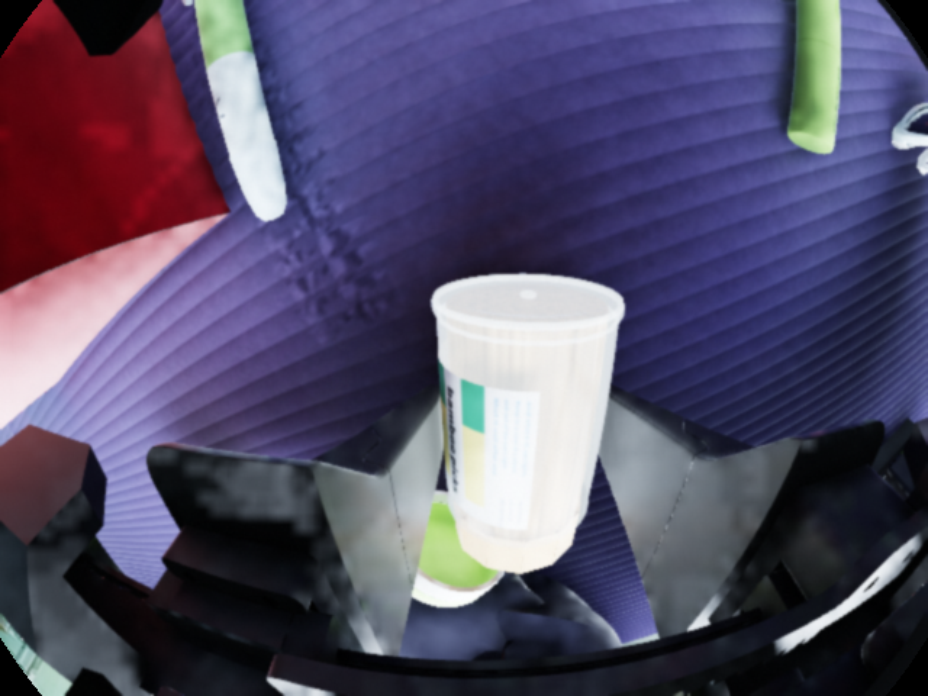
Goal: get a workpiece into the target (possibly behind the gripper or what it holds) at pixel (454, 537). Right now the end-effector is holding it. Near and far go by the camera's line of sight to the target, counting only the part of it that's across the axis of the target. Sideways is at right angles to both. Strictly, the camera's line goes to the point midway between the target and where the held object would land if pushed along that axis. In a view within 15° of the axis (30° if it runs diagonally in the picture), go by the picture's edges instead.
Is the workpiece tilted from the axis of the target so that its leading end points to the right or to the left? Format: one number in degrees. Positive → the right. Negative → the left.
24

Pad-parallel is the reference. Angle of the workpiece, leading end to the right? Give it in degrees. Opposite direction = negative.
0
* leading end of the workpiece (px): (515, 525)
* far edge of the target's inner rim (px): (480, 510)
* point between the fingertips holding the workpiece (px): (512, 400)
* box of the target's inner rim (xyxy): [399, 494, 502, 587]
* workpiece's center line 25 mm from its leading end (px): (520, 469)
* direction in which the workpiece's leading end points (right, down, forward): [0.03, 0.92, 0.38]
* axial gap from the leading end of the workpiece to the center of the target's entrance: 20.5 mm
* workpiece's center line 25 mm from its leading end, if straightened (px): (557, 477)
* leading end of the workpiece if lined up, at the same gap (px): (479, 506)
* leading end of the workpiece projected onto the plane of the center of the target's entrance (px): (487, 555)
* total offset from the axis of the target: 13.8 mm
